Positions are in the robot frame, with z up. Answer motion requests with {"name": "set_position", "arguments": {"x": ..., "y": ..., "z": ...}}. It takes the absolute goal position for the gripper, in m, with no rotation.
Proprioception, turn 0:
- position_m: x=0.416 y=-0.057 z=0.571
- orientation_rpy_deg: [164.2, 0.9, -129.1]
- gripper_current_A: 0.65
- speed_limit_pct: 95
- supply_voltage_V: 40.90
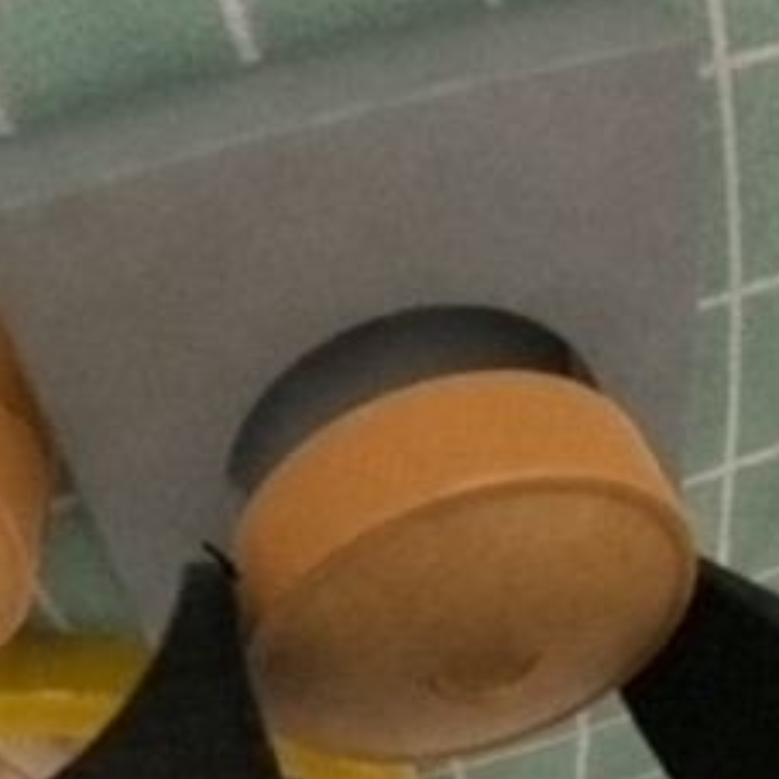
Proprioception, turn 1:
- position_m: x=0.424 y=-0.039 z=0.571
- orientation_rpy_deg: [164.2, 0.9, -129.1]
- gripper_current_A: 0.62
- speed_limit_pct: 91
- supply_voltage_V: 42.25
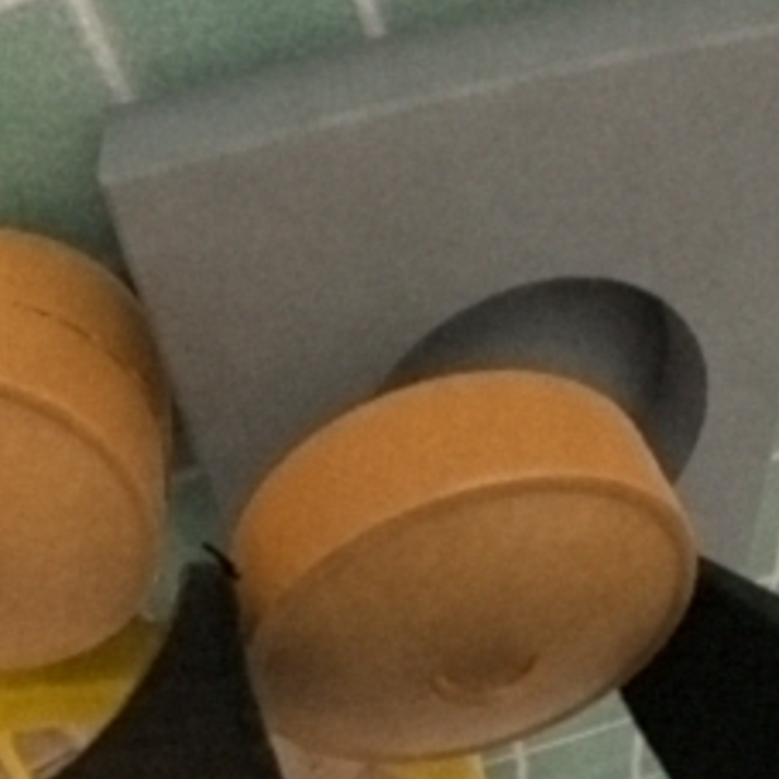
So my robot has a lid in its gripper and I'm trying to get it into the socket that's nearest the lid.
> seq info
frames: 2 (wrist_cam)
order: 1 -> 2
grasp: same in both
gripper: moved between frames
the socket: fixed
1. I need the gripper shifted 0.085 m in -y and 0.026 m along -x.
{"name": "set_position", "arguments": {"x": 0.398, "y": -0.124, "z": 0.571}}
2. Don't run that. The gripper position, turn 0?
x=0.416 y=-0.057 z=0.571
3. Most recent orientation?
[164.2, 0.9, -129.1]
